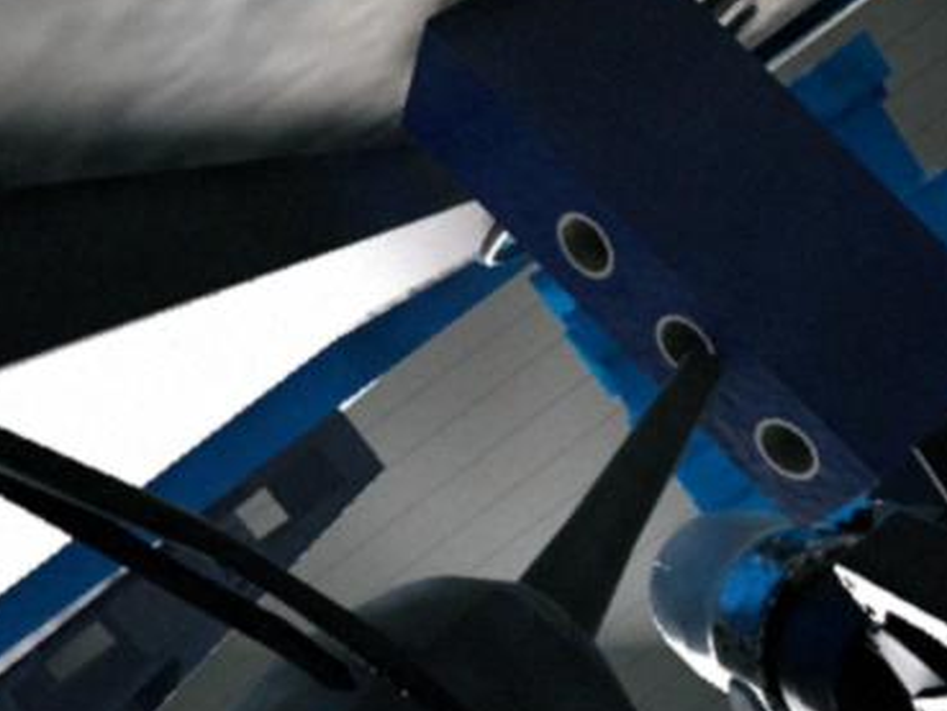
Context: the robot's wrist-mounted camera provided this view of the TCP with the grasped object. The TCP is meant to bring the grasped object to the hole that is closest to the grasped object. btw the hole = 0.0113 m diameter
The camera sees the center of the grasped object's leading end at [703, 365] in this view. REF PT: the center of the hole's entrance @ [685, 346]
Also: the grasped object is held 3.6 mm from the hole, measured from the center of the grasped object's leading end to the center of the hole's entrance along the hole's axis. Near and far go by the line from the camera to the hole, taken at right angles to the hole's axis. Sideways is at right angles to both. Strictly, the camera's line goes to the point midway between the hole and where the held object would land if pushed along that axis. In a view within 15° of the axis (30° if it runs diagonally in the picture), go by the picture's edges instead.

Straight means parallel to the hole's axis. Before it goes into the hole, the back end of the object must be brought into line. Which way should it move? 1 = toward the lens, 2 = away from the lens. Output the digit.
2
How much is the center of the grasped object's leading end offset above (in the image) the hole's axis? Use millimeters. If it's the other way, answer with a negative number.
-4.6
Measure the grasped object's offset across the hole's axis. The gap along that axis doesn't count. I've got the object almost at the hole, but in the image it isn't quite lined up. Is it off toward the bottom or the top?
bottom
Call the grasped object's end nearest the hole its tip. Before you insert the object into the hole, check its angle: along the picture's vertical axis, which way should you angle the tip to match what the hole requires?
Down
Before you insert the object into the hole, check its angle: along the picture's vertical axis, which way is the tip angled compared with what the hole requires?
Up
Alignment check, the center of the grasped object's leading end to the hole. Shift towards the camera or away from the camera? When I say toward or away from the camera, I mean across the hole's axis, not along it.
Away
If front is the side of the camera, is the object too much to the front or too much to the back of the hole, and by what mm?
Too much to the front, 5.0 mm.
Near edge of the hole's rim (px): [699, 333]
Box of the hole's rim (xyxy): [660, 320, 710, 372]
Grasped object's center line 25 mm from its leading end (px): [645, 460]
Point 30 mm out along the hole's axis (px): [577, 443]
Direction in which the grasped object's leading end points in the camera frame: [0.43, -0.66, 0.61]
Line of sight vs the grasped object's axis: 45°
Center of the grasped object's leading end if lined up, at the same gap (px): [673, 357]
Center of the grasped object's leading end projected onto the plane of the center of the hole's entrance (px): [715, 354]
